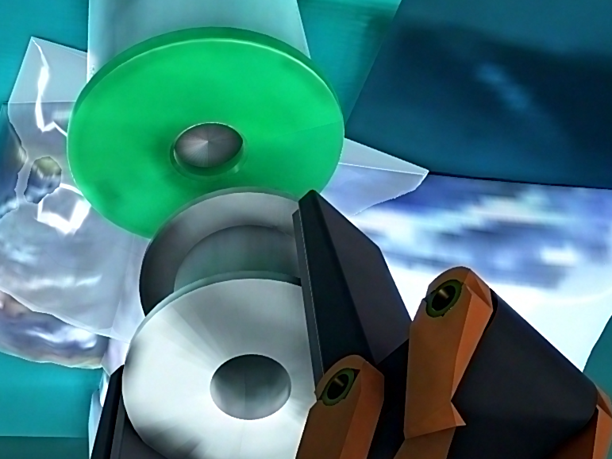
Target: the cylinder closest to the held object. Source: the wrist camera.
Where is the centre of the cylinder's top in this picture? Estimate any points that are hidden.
(209, 152)
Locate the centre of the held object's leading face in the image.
(248, 282)
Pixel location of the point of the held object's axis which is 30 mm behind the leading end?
(250, 358)
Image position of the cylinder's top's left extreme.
(69, 173)
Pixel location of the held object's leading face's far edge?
(258, 369)
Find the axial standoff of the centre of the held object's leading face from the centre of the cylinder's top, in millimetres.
24.9 mm
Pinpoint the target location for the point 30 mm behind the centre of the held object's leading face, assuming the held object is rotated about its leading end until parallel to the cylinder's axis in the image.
(265, 390)
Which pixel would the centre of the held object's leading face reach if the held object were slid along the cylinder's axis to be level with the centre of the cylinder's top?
(235, 207)
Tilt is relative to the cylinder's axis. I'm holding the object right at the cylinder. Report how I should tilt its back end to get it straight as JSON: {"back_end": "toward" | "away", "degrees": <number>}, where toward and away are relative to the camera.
{"back_end": "away", "degrees": 19}
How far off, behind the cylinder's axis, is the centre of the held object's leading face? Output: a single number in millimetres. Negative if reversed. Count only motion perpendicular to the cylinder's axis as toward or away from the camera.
19.6
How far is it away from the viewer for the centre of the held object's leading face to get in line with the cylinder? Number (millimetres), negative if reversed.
-19.6
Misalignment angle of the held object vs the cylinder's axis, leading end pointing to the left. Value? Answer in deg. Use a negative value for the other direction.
-4
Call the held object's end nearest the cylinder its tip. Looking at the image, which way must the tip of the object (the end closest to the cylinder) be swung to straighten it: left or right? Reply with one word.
left
